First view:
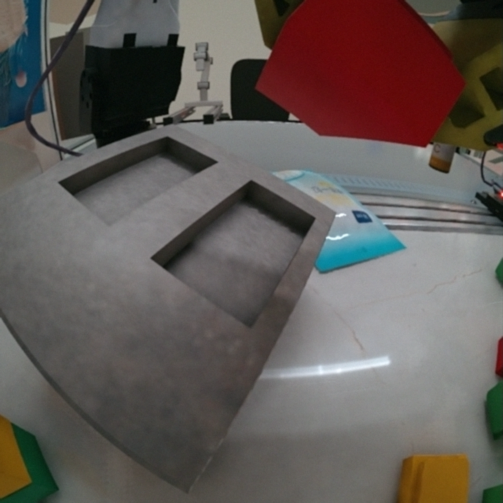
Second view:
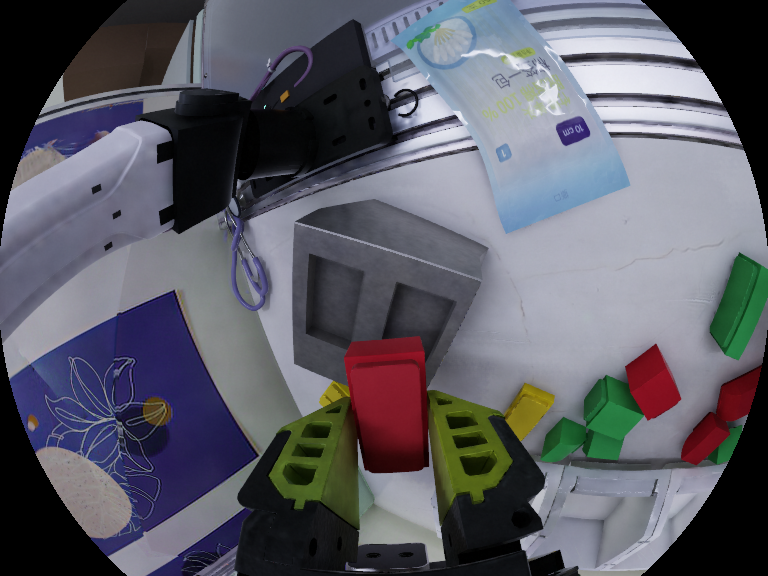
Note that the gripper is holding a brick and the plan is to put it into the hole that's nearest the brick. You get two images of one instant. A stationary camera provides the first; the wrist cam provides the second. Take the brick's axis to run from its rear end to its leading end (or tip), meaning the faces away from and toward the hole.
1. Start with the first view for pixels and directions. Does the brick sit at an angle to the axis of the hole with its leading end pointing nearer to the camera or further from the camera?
Nearer
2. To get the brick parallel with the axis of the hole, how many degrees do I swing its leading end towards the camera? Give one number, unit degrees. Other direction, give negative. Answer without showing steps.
-24
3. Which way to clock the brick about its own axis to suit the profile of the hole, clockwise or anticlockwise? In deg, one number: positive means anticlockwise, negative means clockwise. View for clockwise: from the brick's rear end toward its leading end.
-21
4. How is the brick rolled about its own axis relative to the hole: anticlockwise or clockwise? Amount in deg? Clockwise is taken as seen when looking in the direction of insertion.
Anticlockwise, 21°
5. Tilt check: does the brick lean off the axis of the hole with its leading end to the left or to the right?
Left
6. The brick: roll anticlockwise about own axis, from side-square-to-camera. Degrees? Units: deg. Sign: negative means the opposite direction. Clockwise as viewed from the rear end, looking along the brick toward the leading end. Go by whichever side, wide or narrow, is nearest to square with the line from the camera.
9
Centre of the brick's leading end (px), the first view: (311, 102)
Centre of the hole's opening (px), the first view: (251, 232)
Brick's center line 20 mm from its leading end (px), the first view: (350, 54)
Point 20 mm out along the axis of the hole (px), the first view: (270, 189)
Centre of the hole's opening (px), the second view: (410, 335)
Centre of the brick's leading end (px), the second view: (391, 398)
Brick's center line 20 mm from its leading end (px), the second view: (391, 422)
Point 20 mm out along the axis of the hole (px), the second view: (404, 356)
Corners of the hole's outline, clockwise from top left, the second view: (396, 281), (457, 301), (421, 376), (374, 360)
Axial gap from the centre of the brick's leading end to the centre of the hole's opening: 50.9 mm
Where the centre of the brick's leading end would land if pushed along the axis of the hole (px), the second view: (411, 335)
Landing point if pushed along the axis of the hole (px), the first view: (251, 233)
